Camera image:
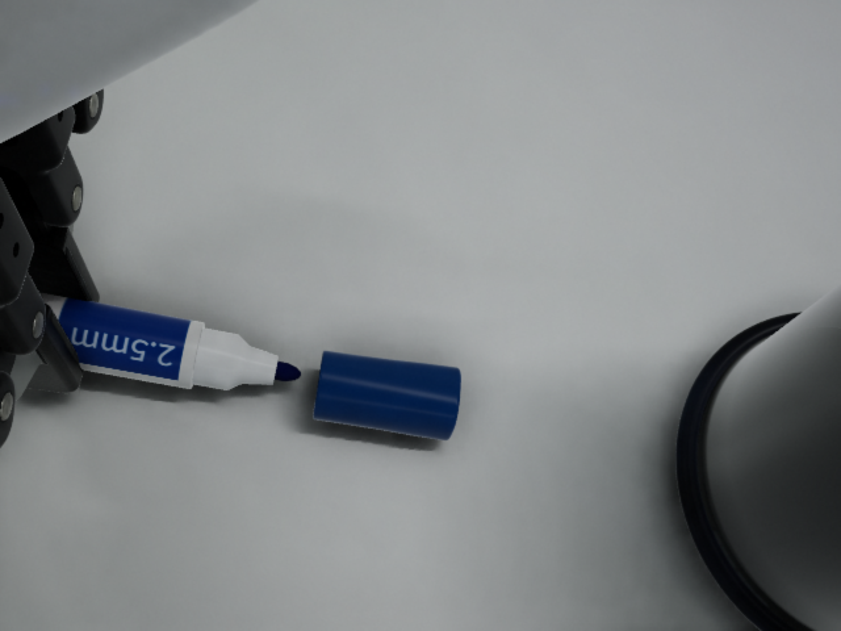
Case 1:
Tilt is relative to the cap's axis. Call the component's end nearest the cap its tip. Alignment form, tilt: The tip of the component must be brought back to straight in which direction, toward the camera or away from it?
The tip must be brought back 4° toward the camera.
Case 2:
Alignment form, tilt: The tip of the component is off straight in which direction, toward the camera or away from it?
The tip is off straight by 4° away from the camera.
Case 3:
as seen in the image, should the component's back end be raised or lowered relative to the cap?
it should be lowered.
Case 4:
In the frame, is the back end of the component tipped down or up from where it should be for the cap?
up
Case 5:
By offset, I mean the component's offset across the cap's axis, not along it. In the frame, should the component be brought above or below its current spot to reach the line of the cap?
Below
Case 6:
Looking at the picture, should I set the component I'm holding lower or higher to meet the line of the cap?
lower
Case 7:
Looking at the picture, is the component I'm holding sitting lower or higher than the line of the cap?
higher
